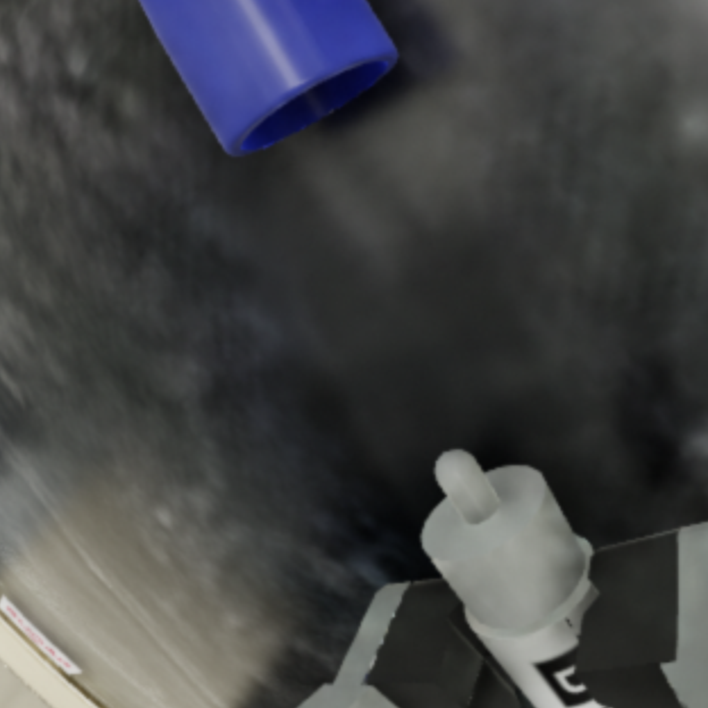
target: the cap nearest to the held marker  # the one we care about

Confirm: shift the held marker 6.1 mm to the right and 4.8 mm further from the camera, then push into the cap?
Yes. It's already straight, so go ahead.
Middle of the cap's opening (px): [314, 105]
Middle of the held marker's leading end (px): [445, 453]
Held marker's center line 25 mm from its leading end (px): [551, 617]
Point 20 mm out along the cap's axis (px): [423, 288]
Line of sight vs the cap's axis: 79°
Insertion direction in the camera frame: [-0.49, -0.81, -0.32]
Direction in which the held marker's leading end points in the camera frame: [-0.50, -0.82, -0.29]
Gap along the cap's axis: 33.6 mm
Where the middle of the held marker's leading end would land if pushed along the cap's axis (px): [248, 133]
